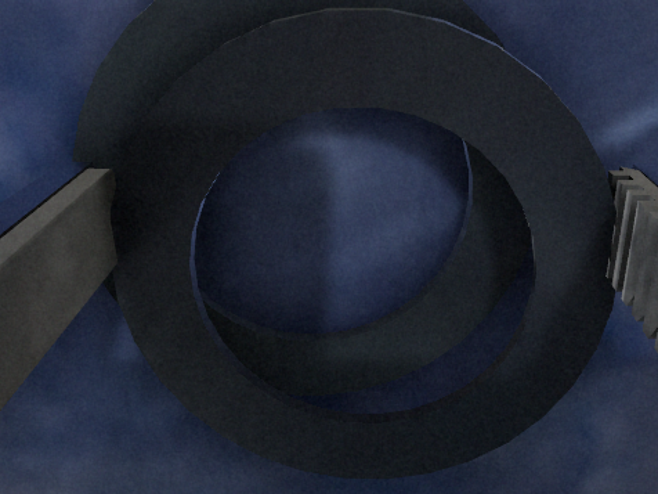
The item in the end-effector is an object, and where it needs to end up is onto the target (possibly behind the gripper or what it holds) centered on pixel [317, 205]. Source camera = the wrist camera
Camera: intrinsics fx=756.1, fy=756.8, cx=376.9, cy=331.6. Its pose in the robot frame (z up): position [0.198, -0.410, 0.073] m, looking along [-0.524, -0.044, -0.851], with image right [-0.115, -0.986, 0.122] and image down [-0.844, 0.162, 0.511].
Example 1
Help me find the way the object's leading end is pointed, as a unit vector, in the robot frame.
[-0.05, -0.16, -0.99]

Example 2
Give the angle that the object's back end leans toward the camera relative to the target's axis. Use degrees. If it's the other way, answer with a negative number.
3

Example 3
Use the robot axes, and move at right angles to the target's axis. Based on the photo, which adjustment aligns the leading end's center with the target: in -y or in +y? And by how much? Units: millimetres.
+y, 4 mm

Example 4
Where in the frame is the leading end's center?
[362, 275]

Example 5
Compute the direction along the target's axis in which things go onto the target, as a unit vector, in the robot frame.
[0.00, 0.00, -1.00]

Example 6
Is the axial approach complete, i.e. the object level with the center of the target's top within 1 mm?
No

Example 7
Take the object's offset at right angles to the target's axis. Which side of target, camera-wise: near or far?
Far.

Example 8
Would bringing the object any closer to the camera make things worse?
No

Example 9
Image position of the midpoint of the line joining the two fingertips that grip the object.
[363, 211]

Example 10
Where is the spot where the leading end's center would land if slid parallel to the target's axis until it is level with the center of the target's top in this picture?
[354, 239]

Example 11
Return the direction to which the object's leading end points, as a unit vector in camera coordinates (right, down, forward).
[0.04, -0.49, 0.87]

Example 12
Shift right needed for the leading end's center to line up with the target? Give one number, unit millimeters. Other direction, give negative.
-4

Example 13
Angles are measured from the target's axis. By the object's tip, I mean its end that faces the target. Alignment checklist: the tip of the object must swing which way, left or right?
left

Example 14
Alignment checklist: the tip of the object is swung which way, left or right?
right

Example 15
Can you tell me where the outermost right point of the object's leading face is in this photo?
[616, 242]

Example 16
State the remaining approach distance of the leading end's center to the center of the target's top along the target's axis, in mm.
11 mm
